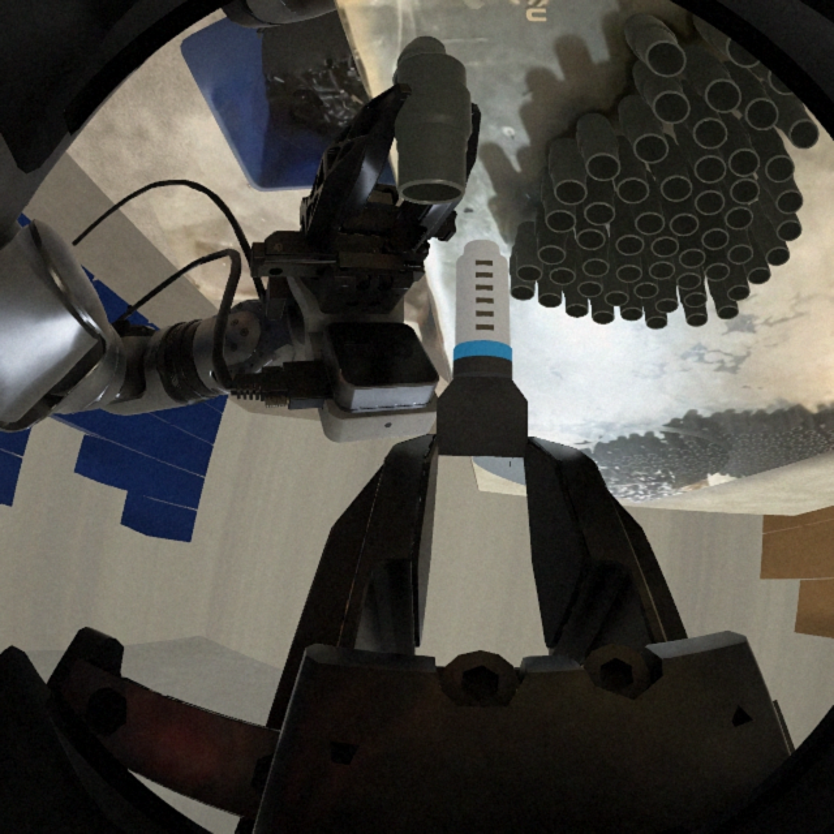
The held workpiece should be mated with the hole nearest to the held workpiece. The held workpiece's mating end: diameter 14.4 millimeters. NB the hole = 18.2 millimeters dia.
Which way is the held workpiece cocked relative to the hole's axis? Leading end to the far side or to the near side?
far side

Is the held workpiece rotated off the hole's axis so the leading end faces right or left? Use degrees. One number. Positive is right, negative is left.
0

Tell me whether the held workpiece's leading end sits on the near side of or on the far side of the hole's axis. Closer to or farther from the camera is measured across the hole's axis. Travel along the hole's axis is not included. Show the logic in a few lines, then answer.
Leading end at (481, 248), hole at (431, 194)
Gap along the axis ≈ 19.5 mm
Pushed straight in, it lands at (480, 185)
Its miss has a component of 8.9 px to the near side
Scale that way ≈ 1.14 px/mm
Offset = 8.9 / 1.14 = 7.8 mm
Answer: near side

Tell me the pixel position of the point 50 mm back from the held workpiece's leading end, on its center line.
(482, 424)

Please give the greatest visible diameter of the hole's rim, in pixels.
60 px

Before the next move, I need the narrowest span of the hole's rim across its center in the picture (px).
20 px

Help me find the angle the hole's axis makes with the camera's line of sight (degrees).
70°

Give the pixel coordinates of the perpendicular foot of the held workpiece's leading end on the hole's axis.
(431, 253)
